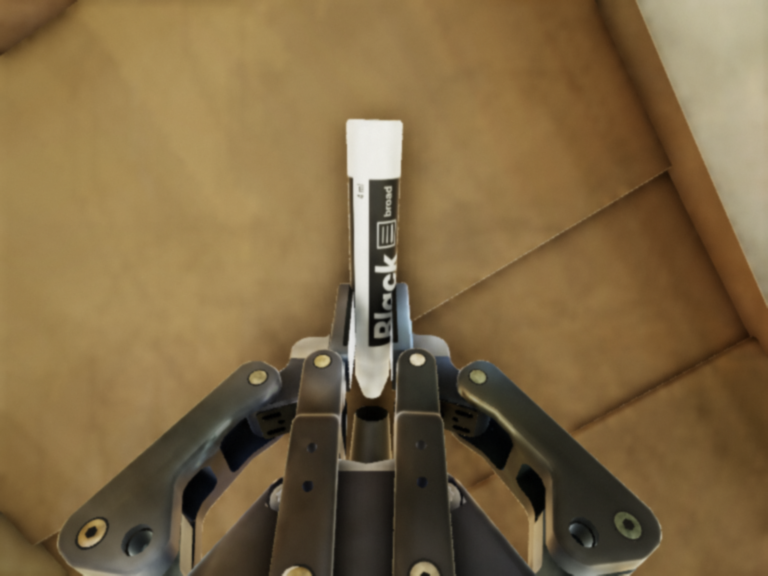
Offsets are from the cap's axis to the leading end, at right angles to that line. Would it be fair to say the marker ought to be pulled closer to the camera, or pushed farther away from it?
pushed
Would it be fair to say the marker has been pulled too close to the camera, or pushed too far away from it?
pulled
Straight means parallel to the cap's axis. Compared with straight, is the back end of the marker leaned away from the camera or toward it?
Toward the camera
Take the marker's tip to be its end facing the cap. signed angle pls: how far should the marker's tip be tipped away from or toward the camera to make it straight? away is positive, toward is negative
-14°
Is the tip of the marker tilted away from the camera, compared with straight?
Yes
